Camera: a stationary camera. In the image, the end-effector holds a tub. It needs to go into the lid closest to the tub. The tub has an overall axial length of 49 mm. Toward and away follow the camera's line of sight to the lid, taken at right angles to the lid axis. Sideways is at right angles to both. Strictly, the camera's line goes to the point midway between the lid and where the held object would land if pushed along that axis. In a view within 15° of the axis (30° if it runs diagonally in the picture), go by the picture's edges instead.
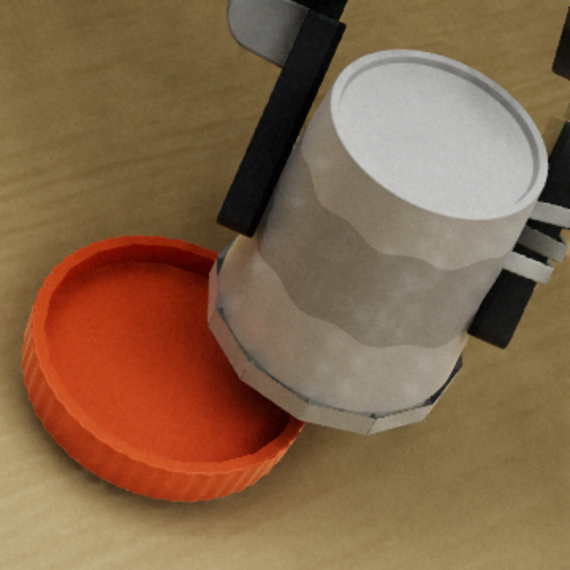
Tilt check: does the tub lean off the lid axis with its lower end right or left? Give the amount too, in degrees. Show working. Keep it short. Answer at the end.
Lower end at [330, 327]
30 mm back along its center line: [394, 212]
If it were straight, that would be at [396, 217]
The difference has a component of 3.3 px left
At about 6.19 px/mm, that's 3.3 / 6.19 = 0.5 mm
Its top leans asin(0.5 / 30) = 1° that way, so its lower end points right
Final answer: 1° right

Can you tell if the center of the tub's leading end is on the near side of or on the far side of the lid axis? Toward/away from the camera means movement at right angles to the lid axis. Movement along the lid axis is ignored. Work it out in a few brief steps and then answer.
Lower end at [330, 327], lid at [175, 350]
Gap along the axis ≈ 12.2 mm
Pushed straight in, it lands at [305, 368]
Its miss has a component of 47.4 px to the far side
Scale that way ≈ 4.24 px/mm
Offset = 47.4 / 4.24 = 11.2 mm
Final answer: Far side

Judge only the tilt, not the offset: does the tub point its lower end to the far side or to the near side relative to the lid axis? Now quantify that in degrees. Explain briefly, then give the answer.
If it were straight, the tub would be seen about 44° from end-on
It's seen about 45° from end-on
Its top leans 45 - 44 = 1° to the far side, so its lower end points to the near side
Final answer: 1° to the near side

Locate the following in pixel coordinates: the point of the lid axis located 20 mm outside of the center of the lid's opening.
[211, 279]

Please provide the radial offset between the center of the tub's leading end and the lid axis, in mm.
24.2
